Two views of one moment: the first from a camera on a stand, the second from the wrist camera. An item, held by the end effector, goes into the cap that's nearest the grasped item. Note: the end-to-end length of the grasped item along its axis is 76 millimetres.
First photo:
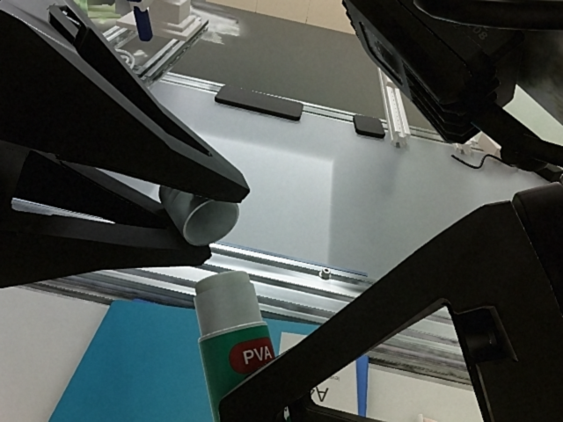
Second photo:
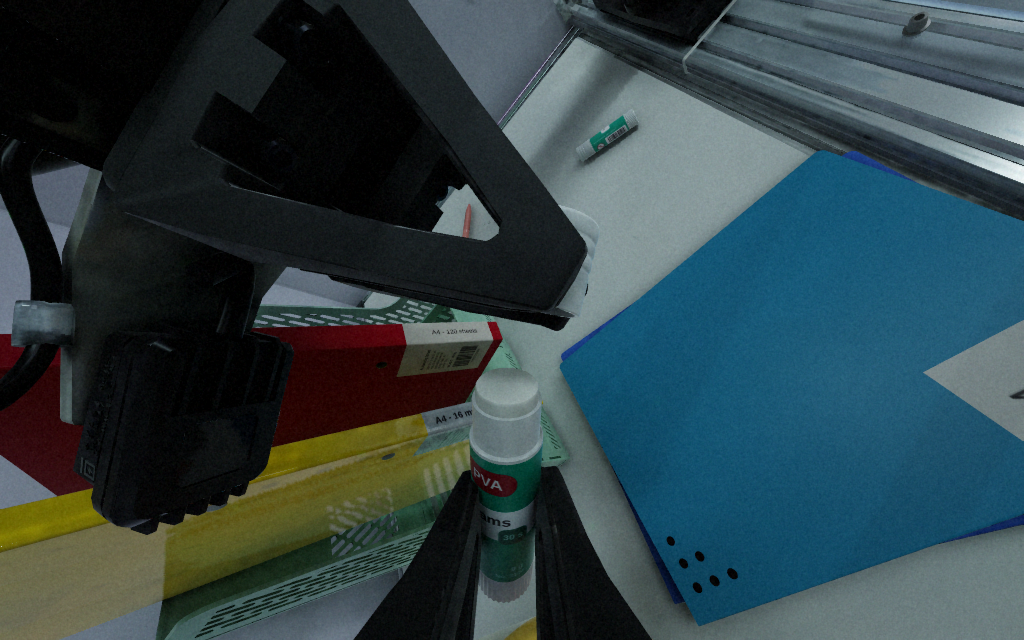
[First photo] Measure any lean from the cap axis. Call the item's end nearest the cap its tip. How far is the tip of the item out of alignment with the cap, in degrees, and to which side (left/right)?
21 degrees, right

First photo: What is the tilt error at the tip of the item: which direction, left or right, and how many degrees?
Right, 21°

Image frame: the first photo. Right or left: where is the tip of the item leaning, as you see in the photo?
right

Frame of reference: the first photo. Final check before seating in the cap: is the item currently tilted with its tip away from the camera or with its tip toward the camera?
It is tilted with its tip 21° toward the camera.

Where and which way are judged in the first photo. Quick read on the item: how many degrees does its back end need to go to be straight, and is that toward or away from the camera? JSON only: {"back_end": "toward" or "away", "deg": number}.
{"back_end": "toward", "deg": 21}

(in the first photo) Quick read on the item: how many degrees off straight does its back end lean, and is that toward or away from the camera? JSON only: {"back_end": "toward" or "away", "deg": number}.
{"back_end": "away", "deg": 21}

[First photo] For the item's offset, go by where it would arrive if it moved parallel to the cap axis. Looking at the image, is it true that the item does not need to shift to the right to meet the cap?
No

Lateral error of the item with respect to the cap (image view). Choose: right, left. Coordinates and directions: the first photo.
Left

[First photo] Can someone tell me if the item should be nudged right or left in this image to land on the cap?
It should be nudged right.
